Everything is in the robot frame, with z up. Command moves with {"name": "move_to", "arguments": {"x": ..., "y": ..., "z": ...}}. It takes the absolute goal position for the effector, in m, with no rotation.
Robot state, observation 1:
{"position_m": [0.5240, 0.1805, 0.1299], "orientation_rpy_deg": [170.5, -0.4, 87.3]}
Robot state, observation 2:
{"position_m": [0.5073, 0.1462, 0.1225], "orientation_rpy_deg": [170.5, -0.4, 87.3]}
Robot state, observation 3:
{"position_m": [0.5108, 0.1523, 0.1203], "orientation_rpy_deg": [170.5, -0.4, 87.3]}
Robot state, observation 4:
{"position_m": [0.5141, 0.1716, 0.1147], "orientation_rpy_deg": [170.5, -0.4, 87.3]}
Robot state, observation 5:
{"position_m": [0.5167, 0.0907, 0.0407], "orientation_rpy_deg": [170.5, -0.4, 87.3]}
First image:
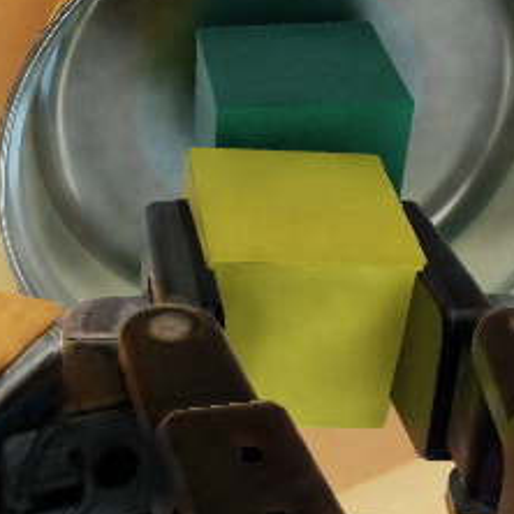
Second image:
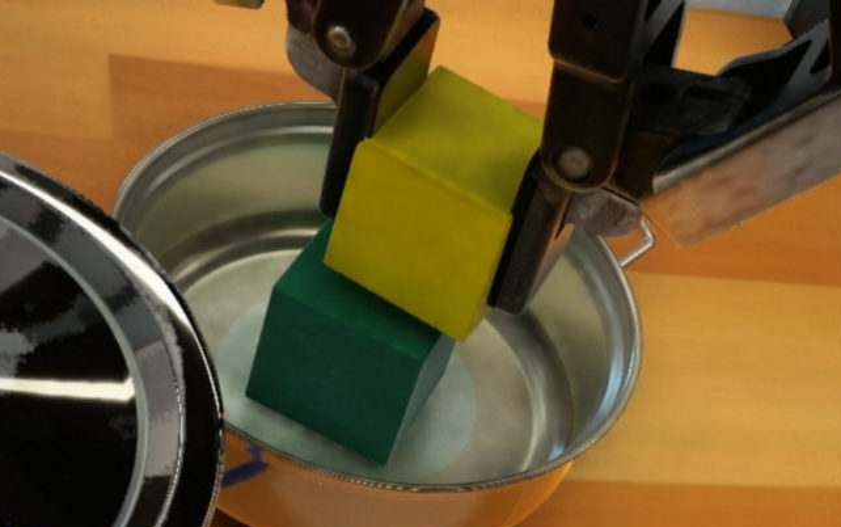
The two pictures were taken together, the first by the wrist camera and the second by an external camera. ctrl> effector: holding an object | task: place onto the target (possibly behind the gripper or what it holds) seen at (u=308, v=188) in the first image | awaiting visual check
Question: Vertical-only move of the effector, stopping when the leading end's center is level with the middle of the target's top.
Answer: {"name": "move_to", "arguments": {"x": 0.5167, "y": 0.0907, "z": 0.0371}}
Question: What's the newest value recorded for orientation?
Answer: [170.5, -0.4, 87.3]
